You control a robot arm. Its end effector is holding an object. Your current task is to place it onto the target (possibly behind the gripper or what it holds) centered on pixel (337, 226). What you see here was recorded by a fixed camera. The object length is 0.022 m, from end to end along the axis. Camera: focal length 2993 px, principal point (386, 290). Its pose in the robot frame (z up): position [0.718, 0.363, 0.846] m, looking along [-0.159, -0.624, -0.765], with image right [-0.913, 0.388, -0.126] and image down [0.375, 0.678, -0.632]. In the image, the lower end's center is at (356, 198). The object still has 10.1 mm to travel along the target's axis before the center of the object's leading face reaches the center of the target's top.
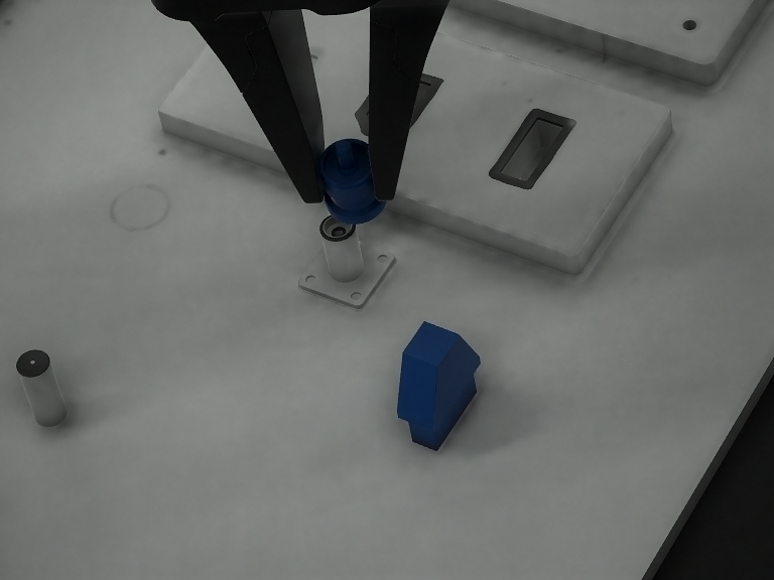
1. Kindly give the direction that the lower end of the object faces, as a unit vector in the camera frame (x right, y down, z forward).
[0.14, 0.49, 0.86]
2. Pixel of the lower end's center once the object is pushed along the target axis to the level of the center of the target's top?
(362, 227)
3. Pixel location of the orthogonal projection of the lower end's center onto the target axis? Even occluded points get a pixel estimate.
(331, 197)
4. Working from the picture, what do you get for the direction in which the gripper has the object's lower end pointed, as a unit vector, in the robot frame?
[-0.08, -0.15, -0.99]
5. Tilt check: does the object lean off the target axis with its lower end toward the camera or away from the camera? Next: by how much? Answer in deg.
away, 10 degrees
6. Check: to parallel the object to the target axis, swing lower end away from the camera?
no
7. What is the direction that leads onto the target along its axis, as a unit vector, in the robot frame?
[0.00, 0.00, -1.00]
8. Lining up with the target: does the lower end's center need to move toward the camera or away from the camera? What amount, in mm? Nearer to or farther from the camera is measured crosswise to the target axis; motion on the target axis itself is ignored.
away, 1.9 mm
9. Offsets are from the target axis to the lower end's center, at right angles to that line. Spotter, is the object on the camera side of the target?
Yes
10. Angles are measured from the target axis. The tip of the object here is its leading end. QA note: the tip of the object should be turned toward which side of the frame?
Left
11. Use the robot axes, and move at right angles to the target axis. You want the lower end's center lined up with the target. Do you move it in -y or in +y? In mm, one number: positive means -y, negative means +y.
3.2
